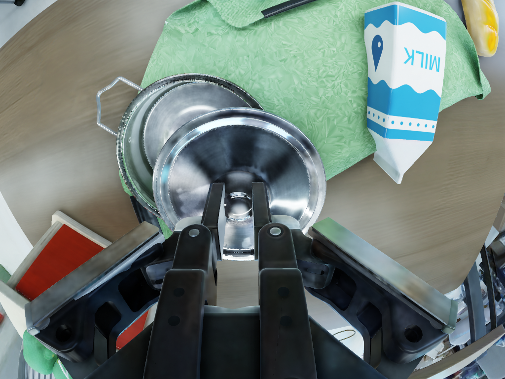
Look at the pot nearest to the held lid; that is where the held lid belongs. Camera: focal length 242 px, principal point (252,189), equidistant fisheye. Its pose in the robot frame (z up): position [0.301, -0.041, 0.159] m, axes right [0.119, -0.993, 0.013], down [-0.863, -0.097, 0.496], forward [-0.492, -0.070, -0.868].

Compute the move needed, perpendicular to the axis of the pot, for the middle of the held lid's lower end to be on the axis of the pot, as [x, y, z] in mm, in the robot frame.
[15.3, 27.8, 0.0]

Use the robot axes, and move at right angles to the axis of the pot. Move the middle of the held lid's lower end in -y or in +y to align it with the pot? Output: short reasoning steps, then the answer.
Move right ≈ -30.2 mm, along [-0.18, -0.98, 0.00]
Move away from the camera ≈ -9.9 mm, along [-0.98, 0.18, 0.00]
y: -30.2 × -0.98 + -9.9 × 0.18 = 27.8 mm
=> +y

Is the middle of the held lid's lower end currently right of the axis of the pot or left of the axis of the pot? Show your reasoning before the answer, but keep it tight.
Leading end at (238,195), pot at (192,161)
Gap along the axis ≈ 6.6 mm
Pushed straight on, it lands at (239,190)
Its miss has a component of 52.6 px right
Scale that way ≈ 1.74 px/mm
Offset = 52.6 / 1.74 = 30.2 mm
=> Right

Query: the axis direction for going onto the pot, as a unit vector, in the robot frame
[0.00, 0.00, -1.00]

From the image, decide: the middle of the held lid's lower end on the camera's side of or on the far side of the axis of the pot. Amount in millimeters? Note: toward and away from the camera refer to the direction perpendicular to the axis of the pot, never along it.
9.9 mm to the far side

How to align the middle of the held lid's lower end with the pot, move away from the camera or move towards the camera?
Towards

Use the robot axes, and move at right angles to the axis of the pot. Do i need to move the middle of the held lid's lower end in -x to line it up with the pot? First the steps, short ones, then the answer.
Move right ≈ -30.2 mm, along [-0.18, -0.98, 0.00]
Move away from the camera ≈ -9.9 mm, along [-0.98, 0.18, 0.00]
x: -30.2 × -0.18 + -9.9 × -0.98 = 15.1 mm
=> No

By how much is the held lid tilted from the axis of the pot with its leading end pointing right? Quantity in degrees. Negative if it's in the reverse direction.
0

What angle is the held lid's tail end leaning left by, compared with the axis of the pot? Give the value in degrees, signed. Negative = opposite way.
0

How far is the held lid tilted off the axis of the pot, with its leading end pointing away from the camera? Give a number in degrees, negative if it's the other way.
+1

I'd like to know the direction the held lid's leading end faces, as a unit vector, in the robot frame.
[-0.01, 0.01, -1.00]

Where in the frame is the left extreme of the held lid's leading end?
(153,173)

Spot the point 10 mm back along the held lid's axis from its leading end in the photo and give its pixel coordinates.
(238,205)

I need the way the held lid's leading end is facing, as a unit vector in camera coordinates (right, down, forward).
[-0.02, -0.49, 0.87]

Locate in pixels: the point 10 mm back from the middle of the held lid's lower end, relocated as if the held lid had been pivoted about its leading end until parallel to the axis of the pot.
(238,205)

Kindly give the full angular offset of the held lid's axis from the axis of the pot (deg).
1
